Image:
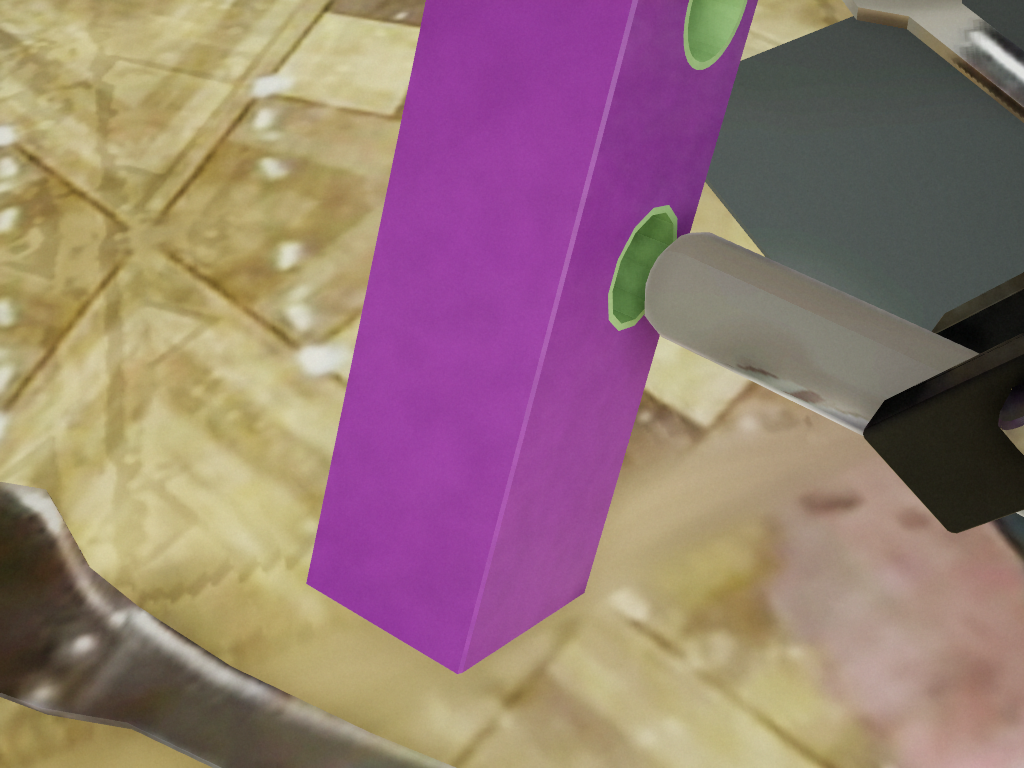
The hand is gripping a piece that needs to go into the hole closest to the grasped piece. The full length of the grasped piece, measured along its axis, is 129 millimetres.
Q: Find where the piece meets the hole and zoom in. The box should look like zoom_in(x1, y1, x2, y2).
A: zoom_in(560, 90, 950, 480)
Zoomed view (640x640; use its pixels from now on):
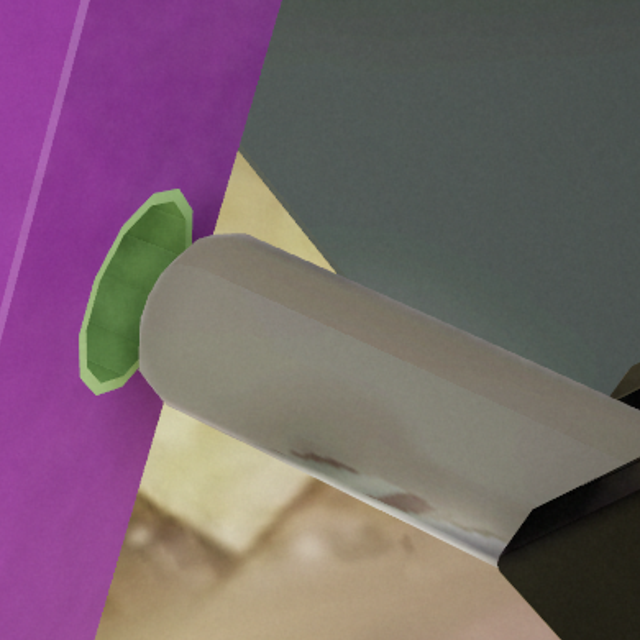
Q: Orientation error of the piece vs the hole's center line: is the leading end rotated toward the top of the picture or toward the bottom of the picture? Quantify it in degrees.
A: Up, 3 degrees
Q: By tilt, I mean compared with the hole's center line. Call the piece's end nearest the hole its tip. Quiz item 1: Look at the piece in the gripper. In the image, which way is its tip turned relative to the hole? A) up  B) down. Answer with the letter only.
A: A
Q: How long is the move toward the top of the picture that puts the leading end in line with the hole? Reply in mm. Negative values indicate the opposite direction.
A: -0.5
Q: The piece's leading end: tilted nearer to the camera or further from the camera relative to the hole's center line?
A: Nearer
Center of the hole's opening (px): [137, 292]
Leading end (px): [158, 296]
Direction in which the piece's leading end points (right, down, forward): [-0.81, -0.44, 0.39]
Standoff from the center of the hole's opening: 2.3 mm
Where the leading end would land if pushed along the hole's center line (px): [139, 288]
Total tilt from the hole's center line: 4 degrees
